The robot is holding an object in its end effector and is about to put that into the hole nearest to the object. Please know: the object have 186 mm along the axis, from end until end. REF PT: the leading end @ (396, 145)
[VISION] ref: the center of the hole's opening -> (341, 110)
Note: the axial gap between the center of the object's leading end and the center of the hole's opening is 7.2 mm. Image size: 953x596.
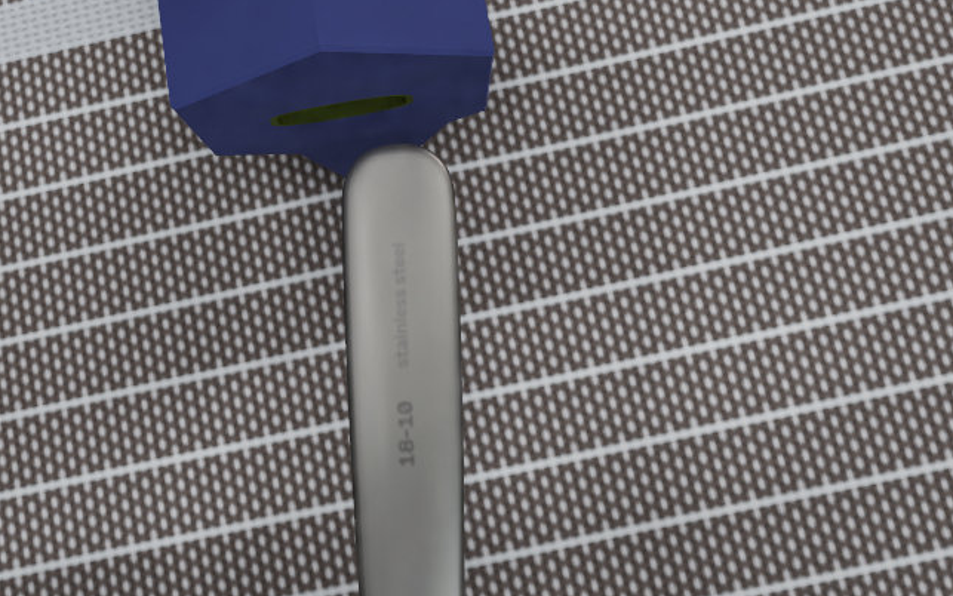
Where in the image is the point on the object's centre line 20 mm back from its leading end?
(402, 312)
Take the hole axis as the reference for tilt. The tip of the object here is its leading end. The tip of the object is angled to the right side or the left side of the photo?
It is angled to the right side.
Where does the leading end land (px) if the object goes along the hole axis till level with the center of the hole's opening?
(387, 87)
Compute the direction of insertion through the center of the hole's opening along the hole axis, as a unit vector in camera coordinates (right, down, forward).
[-0.15, -0.97, 0.19]
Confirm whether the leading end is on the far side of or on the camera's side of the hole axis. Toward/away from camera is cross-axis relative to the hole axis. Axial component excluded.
camera's side
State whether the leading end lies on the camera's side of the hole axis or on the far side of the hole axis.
camera's side
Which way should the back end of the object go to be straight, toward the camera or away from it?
Away from the camera, by 4°.
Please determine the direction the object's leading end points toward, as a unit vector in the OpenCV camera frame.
[-0.02, -0.97, 0.26]
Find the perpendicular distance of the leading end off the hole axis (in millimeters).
8.7
